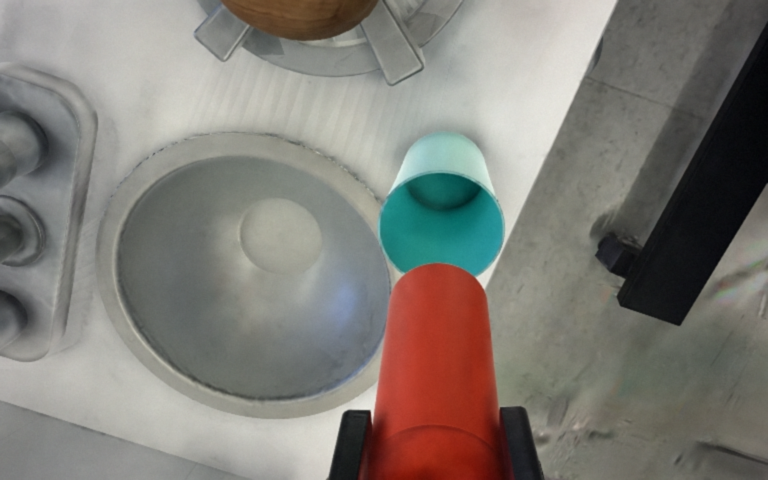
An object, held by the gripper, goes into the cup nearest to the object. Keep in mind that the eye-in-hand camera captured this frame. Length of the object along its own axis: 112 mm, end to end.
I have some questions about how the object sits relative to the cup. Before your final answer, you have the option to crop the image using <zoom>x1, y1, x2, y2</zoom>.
<zoom>180, 60, 600, 480</zoom>
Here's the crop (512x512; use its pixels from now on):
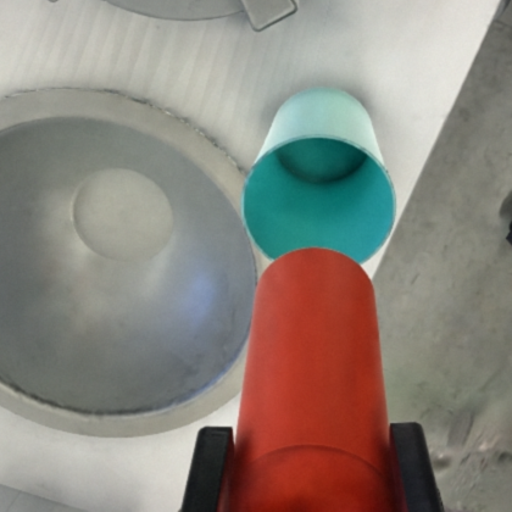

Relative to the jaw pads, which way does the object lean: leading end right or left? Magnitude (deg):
Right, 1°
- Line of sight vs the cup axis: 24°
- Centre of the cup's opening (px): [317, 208]

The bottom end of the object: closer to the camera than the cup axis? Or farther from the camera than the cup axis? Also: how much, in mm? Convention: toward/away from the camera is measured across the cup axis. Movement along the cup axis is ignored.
Farther, 13.3 mm

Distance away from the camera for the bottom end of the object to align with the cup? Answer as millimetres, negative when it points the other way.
-13.3

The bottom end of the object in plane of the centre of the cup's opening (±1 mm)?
No
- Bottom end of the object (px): [314, 297]

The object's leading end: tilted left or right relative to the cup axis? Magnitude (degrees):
Left, 1°

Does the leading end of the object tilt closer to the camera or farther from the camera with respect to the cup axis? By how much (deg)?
Closer, 2°

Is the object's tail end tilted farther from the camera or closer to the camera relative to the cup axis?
Farther
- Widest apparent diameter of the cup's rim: 149 px
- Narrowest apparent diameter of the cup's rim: 135 px
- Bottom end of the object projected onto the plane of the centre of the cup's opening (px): [317, 245]
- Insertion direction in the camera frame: [0.09, -0.42, 0.90]
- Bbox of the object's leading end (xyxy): [255, 245, 374, 346]
